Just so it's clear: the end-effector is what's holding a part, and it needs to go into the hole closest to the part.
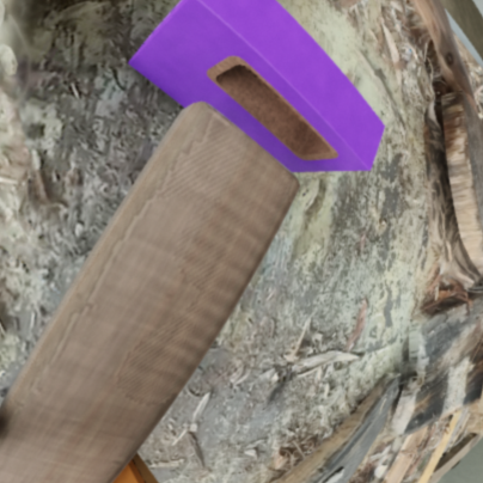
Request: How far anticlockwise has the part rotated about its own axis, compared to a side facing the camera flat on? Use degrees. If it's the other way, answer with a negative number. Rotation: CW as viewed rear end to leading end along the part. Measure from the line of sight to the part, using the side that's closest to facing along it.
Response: -24.1
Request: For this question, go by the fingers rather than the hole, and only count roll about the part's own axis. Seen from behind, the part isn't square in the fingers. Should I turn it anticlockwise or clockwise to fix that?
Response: clockwise
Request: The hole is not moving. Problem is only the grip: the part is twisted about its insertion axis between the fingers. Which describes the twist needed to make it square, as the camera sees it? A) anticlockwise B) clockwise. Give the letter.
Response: B
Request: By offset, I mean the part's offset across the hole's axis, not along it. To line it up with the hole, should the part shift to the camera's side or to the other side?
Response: the other side
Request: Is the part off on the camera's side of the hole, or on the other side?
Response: the camera's side
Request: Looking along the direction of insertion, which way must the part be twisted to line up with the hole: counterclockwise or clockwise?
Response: clockwise
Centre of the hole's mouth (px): (275, 115)
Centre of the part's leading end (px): (245, 144)
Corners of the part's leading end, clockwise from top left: (184, 107), (204, 96), (305, 182), (277, 182)
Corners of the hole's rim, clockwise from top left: (211, 78), (242, 62), (334, 152), (298, 155)
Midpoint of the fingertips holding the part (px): (56, 442)
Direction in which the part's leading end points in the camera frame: [0.51, -0.82, 0.25]
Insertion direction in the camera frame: [0.50, -0.83, 0.26]
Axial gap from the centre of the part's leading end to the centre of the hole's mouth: 19.5 mm
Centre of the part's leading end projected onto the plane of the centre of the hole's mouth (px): (269, 101)
